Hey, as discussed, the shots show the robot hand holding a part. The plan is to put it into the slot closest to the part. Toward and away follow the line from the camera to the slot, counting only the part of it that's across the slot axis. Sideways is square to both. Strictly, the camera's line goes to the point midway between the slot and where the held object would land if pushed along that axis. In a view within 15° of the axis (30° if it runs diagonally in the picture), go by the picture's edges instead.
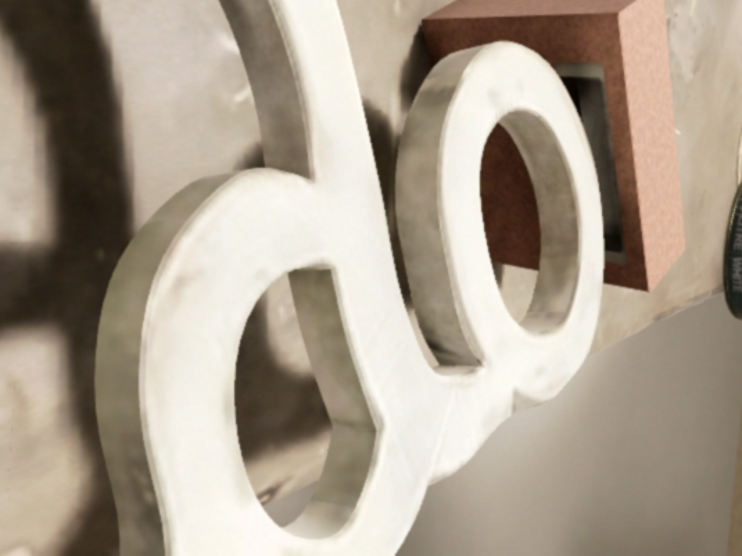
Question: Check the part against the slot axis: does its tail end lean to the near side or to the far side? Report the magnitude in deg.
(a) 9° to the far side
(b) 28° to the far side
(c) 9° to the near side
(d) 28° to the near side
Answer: c
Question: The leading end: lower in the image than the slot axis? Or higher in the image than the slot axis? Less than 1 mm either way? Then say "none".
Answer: Higher
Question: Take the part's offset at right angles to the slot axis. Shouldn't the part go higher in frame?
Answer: No
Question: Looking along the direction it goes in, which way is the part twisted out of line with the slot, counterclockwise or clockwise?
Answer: It's twisted 10° counterclockwise out of line.
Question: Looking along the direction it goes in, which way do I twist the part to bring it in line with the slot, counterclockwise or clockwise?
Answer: Twist it 10° clockwise.
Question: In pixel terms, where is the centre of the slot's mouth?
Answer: [591, 167]
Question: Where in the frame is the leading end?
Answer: [573, 158]
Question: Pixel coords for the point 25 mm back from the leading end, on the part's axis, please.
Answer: [540, 187]
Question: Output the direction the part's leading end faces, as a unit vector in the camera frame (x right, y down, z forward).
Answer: [0.56, -0.40, 0.72]
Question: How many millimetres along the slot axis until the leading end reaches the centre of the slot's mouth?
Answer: 6.5 mm
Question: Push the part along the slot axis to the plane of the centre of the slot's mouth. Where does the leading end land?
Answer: [583, 149]
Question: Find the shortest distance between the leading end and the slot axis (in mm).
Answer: 6.6 mm
